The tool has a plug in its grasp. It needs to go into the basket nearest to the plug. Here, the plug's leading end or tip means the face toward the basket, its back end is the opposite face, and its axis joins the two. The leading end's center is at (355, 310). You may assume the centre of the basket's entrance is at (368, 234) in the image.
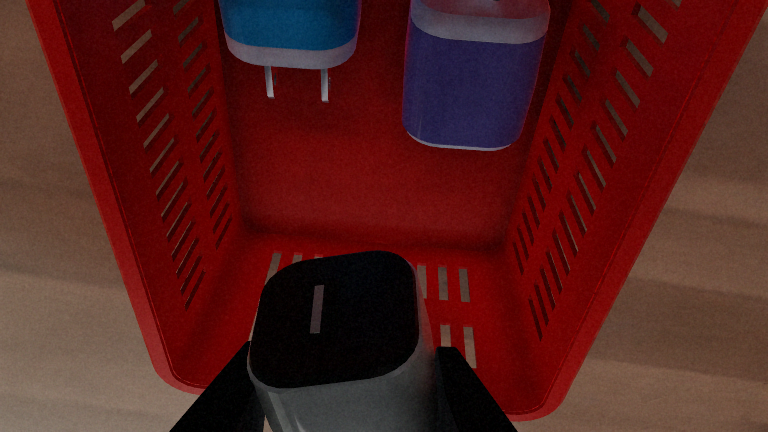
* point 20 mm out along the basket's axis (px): (360, 315)
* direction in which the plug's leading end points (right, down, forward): [-0.01, -0.60, 0.80]
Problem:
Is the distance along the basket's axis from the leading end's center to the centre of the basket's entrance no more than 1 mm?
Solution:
no
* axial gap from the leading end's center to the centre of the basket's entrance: 12.1 mm
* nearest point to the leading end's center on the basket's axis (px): (363, 281)
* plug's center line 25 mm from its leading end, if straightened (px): (342, 428)
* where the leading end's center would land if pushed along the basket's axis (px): (360, 264)
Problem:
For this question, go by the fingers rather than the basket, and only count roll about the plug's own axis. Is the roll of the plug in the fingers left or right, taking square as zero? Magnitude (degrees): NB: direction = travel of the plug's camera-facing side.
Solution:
left, 13°
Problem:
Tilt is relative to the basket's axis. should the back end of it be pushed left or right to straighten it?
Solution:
left
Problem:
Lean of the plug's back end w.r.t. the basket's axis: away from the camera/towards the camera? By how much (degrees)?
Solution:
towards, 8°
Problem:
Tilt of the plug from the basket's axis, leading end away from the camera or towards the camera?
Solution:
away
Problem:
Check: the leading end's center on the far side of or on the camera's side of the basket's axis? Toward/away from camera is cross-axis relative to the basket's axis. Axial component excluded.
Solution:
far side
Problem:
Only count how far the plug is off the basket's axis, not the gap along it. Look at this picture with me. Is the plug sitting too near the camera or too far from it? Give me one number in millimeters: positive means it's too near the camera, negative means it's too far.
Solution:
-9.4 mm
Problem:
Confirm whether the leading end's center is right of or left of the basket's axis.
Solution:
left
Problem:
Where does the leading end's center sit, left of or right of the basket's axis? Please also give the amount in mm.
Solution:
left, 1.0 mm
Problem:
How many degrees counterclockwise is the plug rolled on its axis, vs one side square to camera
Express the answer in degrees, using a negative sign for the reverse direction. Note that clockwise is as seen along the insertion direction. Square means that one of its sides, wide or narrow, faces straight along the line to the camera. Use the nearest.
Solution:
+13
